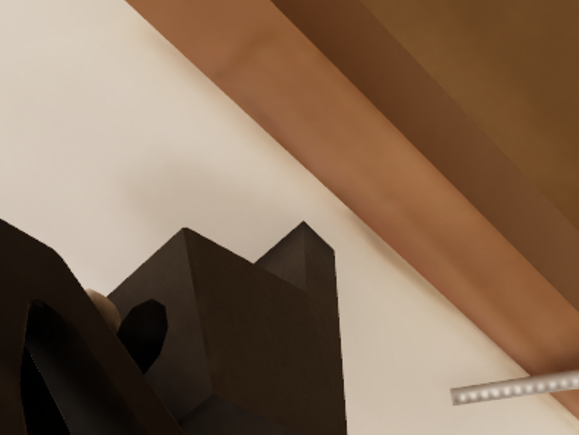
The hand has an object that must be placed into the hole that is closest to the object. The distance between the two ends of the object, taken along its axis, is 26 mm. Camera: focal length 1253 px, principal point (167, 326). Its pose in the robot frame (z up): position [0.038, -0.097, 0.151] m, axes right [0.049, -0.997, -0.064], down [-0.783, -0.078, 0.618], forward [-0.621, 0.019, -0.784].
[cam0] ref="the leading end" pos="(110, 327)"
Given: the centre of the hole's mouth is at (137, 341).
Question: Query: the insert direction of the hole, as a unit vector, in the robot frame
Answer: [-0.59, -0.77, -0.26]
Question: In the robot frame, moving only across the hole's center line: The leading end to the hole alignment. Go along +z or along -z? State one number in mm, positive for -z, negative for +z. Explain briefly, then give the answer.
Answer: Move toward the bottom of the picture ≈ 0.1 mm, along [-0.72, 0.35, 0.60]
Move to the far side ≈ -2.9 mm, along [-0.37, 0.54, -0.75]
z: 0.1 × 0.6 + -2.9 × -0.75 = 2.2 mm
Answer: -2.2
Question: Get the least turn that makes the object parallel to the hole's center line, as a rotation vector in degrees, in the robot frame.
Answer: [1, -1, 0]
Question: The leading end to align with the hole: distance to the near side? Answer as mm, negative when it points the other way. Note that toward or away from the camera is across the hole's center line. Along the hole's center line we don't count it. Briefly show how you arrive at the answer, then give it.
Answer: Leading end at (110, 327), hole at (137, 341)
Gap along the axis ≈ 2.5 mm
Pushed straight in, it lands at (126, 335)
Its miss has a component of 12.7 px to the far side
Scale that way ≈ 4.39 px/mm
Offset = 12.7 / 4.39 = 2.9 mm
Answer: 2.9
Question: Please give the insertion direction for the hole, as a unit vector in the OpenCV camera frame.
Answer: [0.75, 0.36, 0.55]
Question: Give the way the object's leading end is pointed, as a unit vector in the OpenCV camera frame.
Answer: [0.75, 0.38, 0.55]
